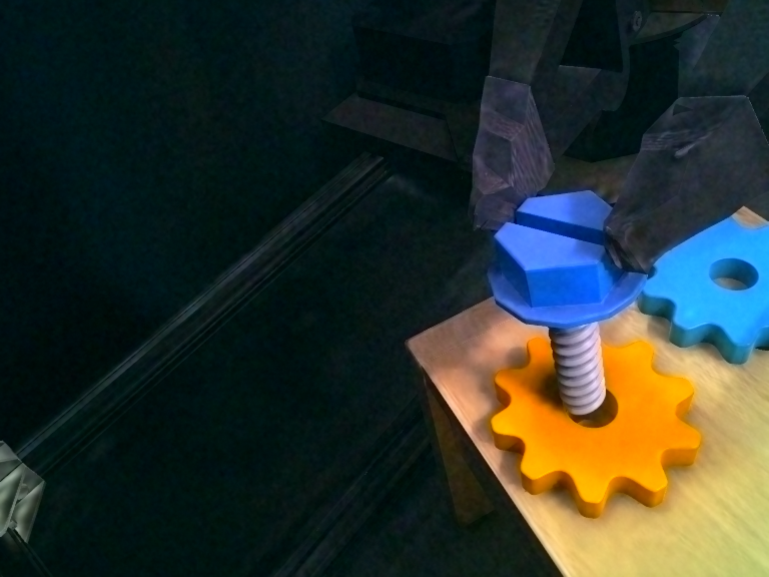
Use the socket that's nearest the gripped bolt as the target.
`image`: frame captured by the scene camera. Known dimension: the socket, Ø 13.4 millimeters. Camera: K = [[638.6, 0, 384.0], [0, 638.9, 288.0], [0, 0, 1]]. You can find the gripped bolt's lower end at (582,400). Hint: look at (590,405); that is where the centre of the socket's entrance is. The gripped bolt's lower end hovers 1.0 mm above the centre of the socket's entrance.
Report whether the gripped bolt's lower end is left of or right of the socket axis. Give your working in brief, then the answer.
Lower end at (582,400), socket at (590,405)
Gap along the axis ≈ 1.0 mm
Pushed straight in, it lands at (582,402)
Its miss has a component of 9.0 px left
Scale that way ≈ 3.93 px/mm
Offset = 9.0 / 3.93 = 2.3 mm
Final answer: left
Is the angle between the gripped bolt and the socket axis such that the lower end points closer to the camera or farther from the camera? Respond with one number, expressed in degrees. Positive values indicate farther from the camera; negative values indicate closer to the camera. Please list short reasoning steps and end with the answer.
Lower end at (582,400)
50 mm back along its center line: (562,262)
If it were straight, that would be at (588,270)
The difference has a component of 8.1 px farther from the camera
At about 3.36 px/mm, that's 8.1 / 3.36 = 2.4 mm
Its top leans asin(2.4 / 50) = 3° that way, so its lower end points closer to the camera
Final answer: -3
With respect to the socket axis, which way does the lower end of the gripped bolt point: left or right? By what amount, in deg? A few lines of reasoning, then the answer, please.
Lower end at (582,400)
50 mm back along its center line: (562,262)
If it were straight, that would be at (588,270)
The difference has a component of 27.3 px left
At about 4.86 px/mm, that's 27.3 / 4.86 = 5.6 mm
Its top leans asin(5.6 / 50) = 6° that way, so its lower end points right
Final answer: right, 6°
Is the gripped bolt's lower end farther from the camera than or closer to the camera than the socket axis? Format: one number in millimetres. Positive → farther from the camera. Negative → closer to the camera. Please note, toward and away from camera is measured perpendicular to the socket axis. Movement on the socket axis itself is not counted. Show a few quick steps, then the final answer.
Lower end at (582,400), socket at (590,405)
Gap along the axis ≈ 1.0 mm
Pushed straight in, it lands at (582,402)
Its miss has a component of 2.1 px farther from the camera
Scale that way ≈ 3.19 px/mm
Offset = 2.1 / 3.19 = 0.7 mm
Final answer: 0.7
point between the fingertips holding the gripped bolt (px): (537,241)
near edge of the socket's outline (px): (589,427)
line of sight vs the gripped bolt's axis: 36°
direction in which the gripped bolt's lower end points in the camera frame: [0.29, 0.71, 0.64]
